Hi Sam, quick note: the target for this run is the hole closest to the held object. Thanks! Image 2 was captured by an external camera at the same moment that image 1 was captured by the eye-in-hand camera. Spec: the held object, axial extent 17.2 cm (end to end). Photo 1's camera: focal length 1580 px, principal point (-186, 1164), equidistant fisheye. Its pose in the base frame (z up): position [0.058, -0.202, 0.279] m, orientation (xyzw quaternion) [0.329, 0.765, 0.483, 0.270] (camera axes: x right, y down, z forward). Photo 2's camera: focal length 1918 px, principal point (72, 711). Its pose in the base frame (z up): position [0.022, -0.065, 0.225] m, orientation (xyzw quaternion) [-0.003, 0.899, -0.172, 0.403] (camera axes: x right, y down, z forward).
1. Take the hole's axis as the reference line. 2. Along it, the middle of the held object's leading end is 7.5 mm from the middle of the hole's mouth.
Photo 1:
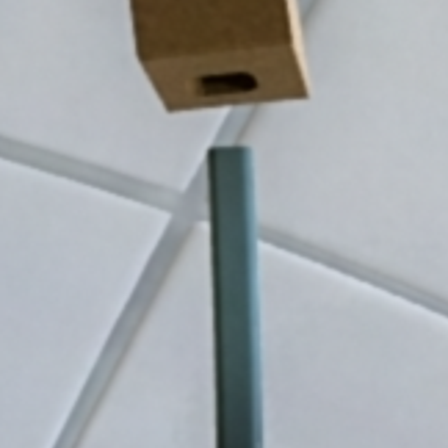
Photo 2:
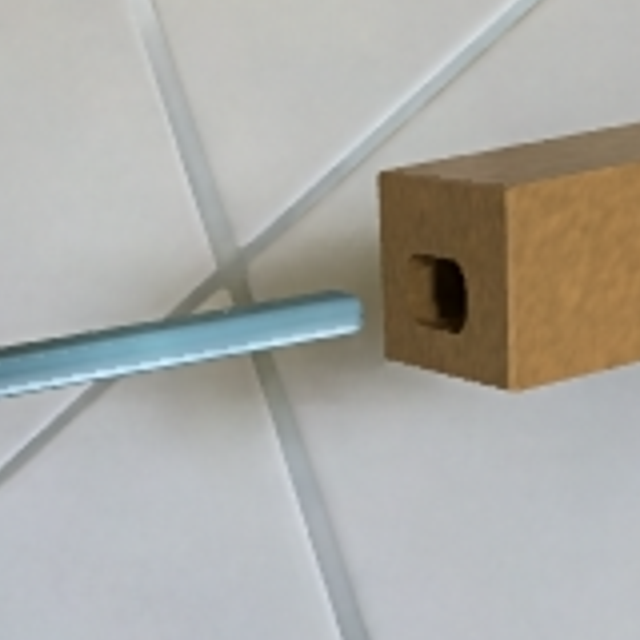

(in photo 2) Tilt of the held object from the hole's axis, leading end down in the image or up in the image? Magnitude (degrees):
2 degrees down
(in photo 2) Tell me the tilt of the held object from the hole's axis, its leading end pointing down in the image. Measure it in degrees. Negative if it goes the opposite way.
2
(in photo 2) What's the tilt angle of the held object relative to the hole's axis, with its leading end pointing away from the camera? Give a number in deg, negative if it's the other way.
-3
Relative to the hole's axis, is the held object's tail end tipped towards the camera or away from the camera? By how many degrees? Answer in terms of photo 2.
3 degrees away
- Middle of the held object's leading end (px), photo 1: (229, 151)
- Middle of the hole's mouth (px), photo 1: (221, 84)
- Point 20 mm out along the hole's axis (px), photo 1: (243, 270)
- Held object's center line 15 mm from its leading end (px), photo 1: (235, 293)
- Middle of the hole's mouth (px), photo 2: (436, 293)
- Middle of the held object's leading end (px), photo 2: (345, 311)
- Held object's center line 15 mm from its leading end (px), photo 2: (143, 347)
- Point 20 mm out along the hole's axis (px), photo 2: (183, 348)
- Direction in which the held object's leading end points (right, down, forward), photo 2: [0.92, -0.22, 0.33]
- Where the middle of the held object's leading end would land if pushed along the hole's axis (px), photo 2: (435, 291)
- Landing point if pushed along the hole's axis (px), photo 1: (221, 84)
